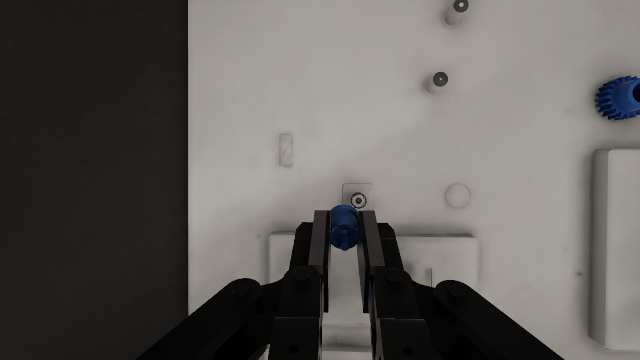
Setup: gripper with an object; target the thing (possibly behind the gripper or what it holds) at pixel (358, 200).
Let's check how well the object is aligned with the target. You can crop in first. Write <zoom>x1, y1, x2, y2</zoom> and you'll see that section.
<zoom>300, 180, 400, 280</zoom>
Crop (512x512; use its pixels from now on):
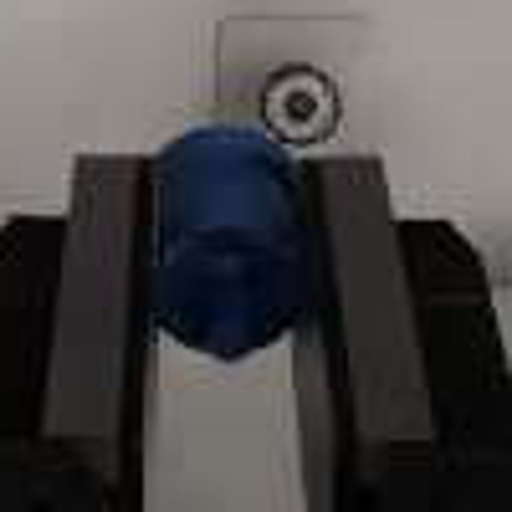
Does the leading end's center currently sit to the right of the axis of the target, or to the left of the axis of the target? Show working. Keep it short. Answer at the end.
Leading end at (222, 192), target at (301, 107)
Gap along the axis ≈ 34.6 mm
Pushed straight on, it lands at (224, 154)
Its miss has a component of 76.0 px to the left
Scale that way ≈ 9.55 px/mm
Offset = 76.0 / 9.55 = 8.0 mm
So: Left
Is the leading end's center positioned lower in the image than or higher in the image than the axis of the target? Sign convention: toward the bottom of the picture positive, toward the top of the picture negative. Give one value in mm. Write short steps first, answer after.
Leading end at (222, 192), target at (301, 107)
Gap along the axis ≈ 34.6 mm
Pushed straight on, it lands at (224, 154)
Its miss has a component of 47.8 px toward the bottom of the picture
Scale that way ≈ 9.5 px/mm
Offset = 47.8 / 9.5 = 5.0 mm
So: 5.0
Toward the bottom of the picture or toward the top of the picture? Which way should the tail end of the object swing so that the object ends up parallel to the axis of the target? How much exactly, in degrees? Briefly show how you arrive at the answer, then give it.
Leading end at (222, 192)
20 mm back along its center line: (227, 328)
If it were straight, that would be at (221, 221)
The difference has a component of 111.0 px toward the bottom of the picture
At about 12.76 px/mm, that's 111.0 / 12.76 = 8.7 mm
Its tail end leans asin(8.7 / 20) = 26° that way, so its leading end points toward the top of the picture
So: 26° up
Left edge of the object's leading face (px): (140, 192)
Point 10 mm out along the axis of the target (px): (304, 114)
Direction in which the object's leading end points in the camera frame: [0.04, -0.45, 0.89]
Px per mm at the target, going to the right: 9.6
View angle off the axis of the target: 4°
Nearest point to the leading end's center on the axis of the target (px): (314, 135)
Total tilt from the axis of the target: 26°
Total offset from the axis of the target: 9.4 mm
